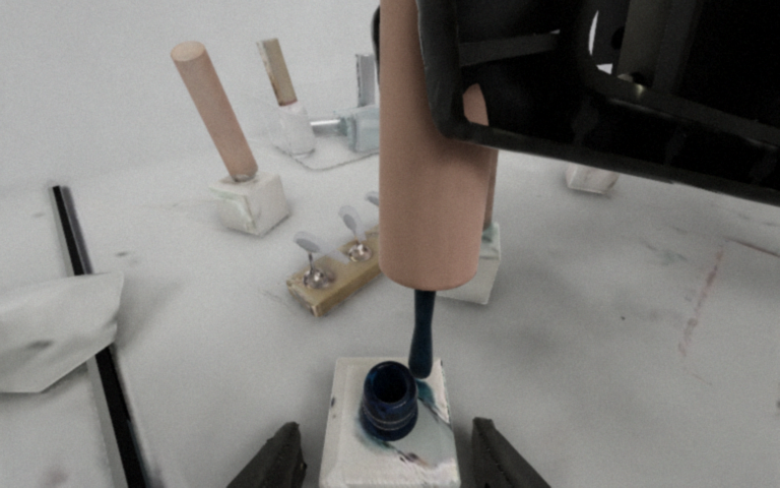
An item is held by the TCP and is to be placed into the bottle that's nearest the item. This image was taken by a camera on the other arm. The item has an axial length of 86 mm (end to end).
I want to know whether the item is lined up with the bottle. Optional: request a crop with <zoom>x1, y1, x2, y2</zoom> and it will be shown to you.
<zoom>310, 220, 520, 430</zoom>
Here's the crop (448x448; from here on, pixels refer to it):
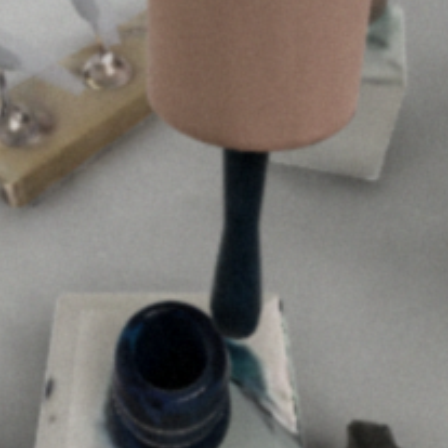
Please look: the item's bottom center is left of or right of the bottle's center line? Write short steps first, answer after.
Bottom at [234, 327], bottle at [170, 348]
Gap along the axis ≈ 6.5 mm
Pushed straight in, it lands at [229, 361]
Its miss has a component of 60.0 px right
Scale that way ≈ 10.07 px/mm
Offset = 60.0 / 10.07 = 6.0 mm
=> right
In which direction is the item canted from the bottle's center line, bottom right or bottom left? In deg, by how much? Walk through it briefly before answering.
Bottom at [234, 327]
30 mm back along its center line: [253, 32]
If it were straight, that would be at [265, 84]
The difference has a component of 10.3 px left
At about 14.94 px/mm, that's 10.3 / 14.94 = 0.7 mm
Its back end leans asin(0.7 / 30) = 1° that way, so its bottom points right
=> right, 1°
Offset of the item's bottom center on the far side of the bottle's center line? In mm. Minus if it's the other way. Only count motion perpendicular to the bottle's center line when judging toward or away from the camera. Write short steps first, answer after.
Bottom at [234, 327], bottle at [170, 348]
Gap along the axis ≈ 6.5 mm
Pushed straight in, it lands at [229, 361]
Its miss has a component of 6.6 px toward the camera
Scale that way ≈ 9.96 px/mm
Offset = 6.6 / 9.96 = 0.7 mm
=> -0.7
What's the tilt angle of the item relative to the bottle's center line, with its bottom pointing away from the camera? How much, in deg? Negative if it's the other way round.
-12
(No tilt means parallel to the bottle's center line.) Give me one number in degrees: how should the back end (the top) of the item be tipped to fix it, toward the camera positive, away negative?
+12°
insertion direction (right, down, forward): [0.00, 0.78, 0.62]
